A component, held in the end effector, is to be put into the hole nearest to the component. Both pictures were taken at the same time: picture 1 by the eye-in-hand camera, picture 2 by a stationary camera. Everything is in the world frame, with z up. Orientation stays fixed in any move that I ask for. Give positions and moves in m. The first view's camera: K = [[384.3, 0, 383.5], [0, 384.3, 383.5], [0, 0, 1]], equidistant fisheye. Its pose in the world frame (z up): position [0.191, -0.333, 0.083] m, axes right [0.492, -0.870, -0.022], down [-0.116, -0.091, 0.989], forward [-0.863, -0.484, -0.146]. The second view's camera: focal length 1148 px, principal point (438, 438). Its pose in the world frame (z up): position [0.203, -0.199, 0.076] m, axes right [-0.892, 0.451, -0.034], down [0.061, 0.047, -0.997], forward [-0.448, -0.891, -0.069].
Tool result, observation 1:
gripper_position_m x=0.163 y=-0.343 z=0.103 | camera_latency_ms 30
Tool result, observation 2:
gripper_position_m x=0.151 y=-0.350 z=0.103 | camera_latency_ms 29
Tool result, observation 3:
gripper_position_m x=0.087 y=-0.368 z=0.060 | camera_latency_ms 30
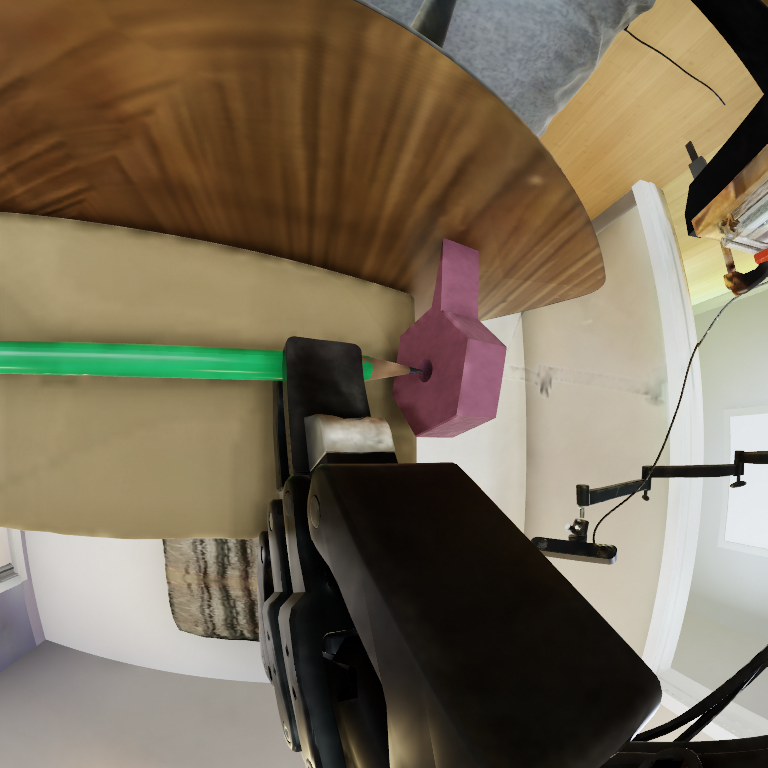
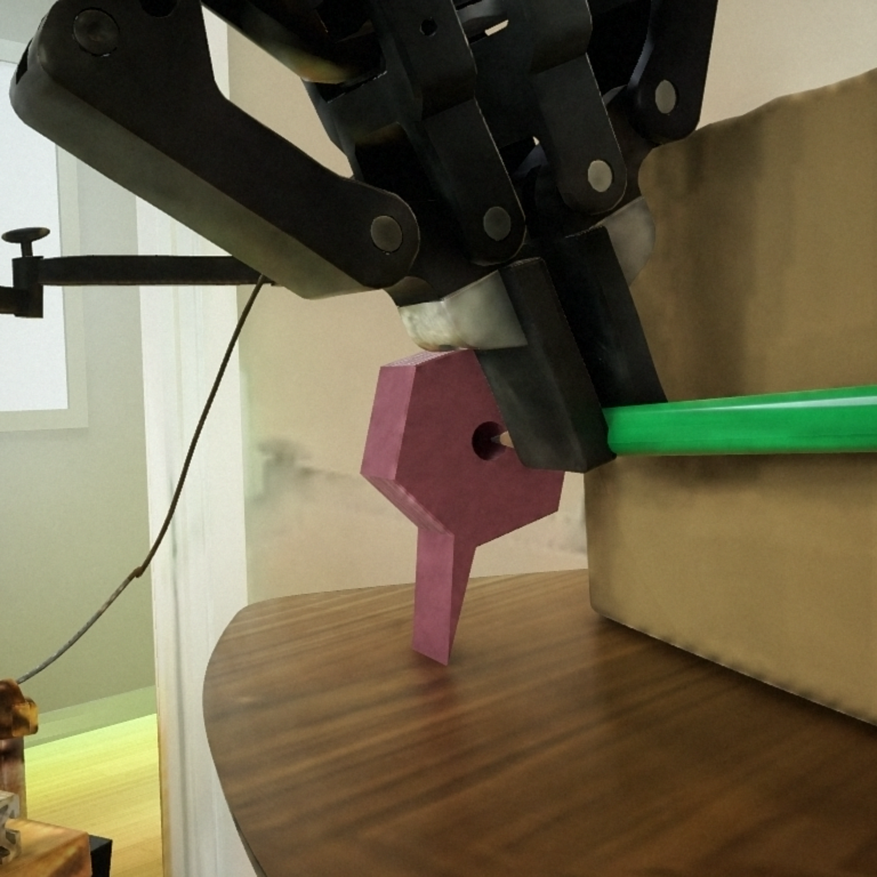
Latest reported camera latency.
30 ms
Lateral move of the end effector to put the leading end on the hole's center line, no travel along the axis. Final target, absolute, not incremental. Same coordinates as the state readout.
x=0.087 y=-0.368 z=0.060
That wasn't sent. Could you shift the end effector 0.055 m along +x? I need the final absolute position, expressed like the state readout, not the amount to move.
x=0.142 y=-0.368 z=0.060
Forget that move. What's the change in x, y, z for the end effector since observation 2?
x=-0.064 y=-0.018 z=-0.043
